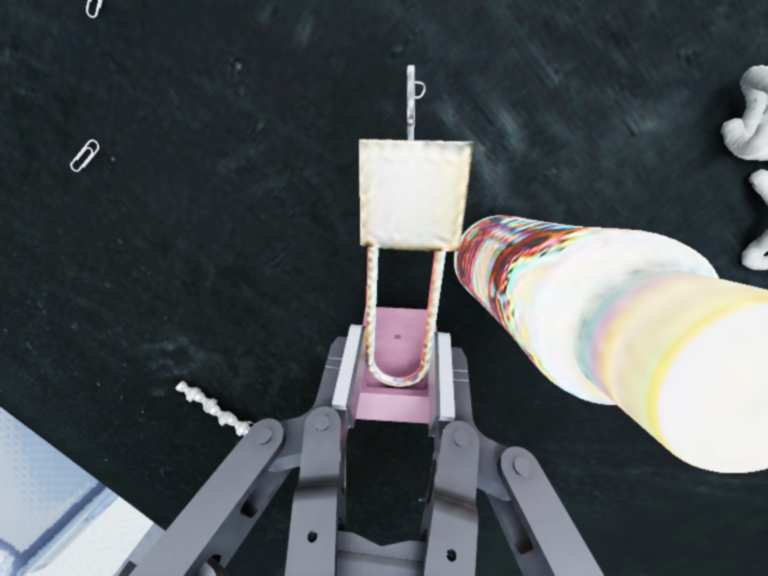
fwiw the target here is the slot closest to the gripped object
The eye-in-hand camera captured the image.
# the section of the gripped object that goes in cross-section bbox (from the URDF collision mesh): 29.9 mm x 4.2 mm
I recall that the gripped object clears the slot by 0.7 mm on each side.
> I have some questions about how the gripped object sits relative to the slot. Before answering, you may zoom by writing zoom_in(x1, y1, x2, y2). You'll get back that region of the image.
zoom_in(220, 190, 510, 480)
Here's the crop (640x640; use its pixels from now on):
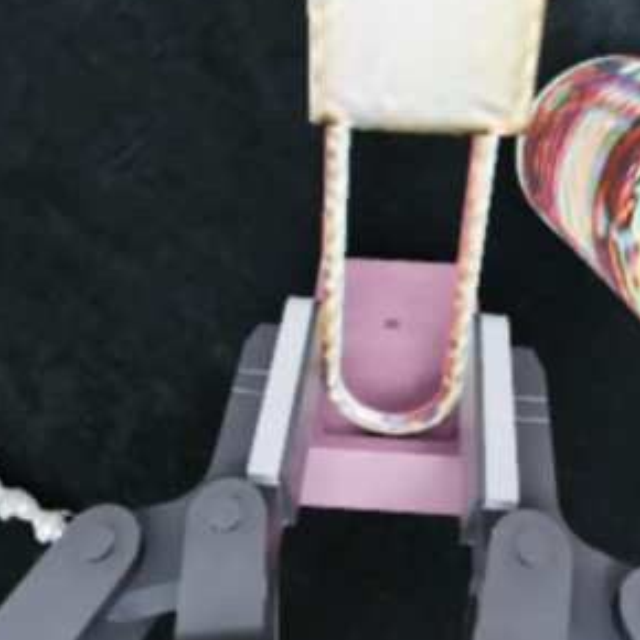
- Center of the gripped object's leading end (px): (388, 430)
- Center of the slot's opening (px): (389, 428)
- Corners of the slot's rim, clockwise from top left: (321, 415), (457, 423), (458, 442), (319, 434)
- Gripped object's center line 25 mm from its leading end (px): (392, 335)
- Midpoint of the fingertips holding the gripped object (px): (392, 357)
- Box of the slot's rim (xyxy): [319, 415, 458, 442]
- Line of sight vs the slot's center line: 42°
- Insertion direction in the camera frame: [-0.03, 0.86, 0.52]
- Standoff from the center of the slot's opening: 5 mm
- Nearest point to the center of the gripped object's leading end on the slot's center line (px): (390, 413)
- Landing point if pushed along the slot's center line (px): (387, 446)

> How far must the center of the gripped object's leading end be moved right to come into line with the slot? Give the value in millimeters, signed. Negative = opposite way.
0

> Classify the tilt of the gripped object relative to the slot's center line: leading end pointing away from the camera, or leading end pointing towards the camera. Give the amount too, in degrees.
5° towards

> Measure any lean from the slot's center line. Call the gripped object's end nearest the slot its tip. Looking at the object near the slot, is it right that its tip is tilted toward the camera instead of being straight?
Yes

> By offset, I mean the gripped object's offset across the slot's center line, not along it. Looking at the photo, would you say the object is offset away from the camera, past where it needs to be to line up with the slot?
No

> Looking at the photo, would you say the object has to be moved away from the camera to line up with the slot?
Yes

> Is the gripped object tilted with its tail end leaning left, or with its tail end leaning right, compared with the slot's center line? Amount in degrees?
1° left

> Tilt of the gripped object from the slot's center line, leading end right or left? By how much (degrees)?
1° right

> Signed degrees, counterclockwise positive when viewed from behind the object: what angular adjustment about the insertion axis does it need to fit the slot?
+4

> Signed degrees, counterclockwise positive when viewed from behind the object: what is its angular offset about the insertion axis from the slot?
-4
